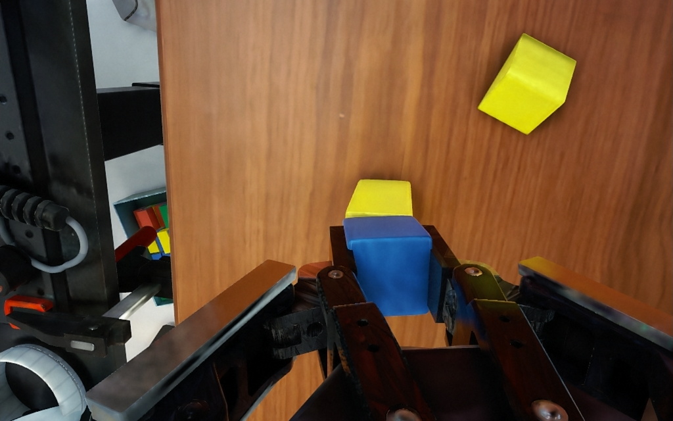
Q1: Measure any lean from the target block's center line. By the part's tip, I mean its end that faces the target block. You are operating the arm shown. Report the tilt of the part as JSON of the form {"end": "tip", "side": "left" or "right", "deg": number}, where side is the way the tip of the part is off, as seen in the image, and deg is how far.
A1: {"end": "tip", "side": "left", "deg": 11}
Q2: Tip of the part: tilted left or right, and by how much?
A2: Left by 11°
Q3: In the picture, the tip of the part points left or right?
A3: left
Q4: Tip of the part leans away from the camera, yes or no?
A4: Yes
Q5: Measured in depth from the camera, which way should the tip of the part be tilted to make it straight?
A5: Toward the camera
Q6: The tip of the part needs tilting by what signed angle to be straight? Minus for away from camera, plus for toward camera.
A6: +5°
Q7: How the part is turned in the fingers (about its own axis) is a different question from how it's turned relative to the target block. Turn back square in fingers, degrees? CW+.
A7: +2°
